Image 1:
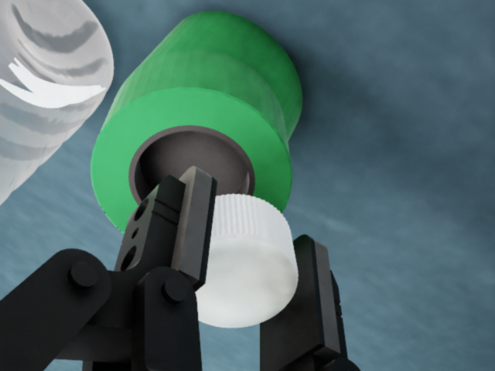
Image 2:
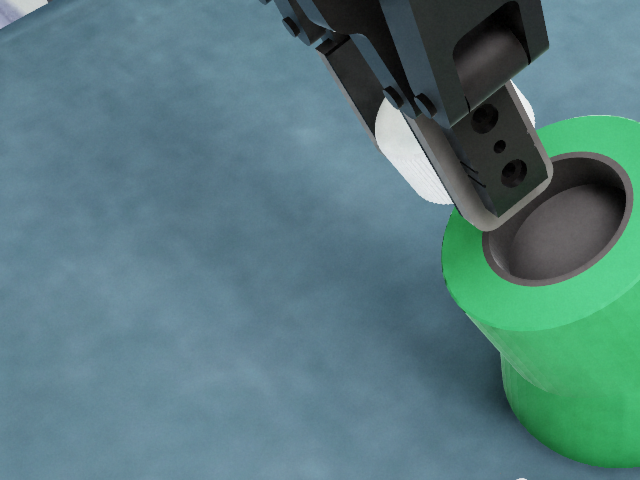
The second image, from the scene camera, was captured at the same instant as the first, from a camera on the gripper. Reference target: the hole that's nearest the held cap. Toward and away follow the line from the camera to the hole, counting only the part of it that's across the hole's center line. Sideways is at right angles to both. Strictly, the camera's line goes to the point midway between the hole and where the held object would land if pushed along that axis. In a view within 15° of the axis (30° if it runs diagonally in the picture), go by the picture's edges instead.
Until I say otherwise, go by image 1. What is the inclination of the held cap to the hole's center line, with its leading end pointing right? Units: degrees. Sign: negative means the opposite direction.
-3

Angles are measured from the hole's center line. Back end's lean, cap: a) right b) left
a

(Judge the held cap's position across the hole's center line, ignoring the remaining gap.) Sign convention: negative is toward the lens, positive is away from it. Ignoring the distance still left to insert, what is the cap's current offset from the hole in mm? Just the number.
5

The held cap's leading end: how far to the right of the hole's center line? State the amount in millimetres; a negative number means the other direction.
13

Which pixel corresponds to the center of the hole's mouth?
[192, 181]

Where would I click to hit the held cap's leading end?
[232, 241]

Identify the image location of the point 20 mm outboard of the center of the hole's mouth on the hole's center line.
[187, 220]

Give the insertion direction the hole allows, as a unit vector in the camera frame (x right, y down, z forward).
[-0.02, -0.54, 0.84]

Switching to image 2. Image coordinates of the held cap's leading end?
[472, 147]

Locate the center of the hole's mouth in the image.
[555, 217]

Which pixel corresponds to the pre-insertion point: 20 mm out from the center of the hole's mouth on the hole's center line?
[517, 166]

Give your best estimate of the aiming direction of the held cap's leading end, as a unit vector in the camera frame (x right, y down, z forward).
[0.57, 0.57, 0.60]

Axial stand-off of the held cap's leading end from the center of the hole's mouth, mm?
22 mm

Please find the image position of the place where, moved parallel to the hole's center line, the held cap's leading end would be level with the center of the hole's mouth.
[514, 202]

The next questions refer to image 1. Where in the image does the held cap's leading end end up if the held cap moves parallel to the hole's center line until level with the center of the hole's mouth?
[232, 197]

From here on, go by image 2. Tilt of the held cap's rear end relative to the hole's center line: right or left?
Left

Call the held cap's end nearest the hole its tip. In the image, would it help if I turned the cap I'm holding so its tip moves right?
No
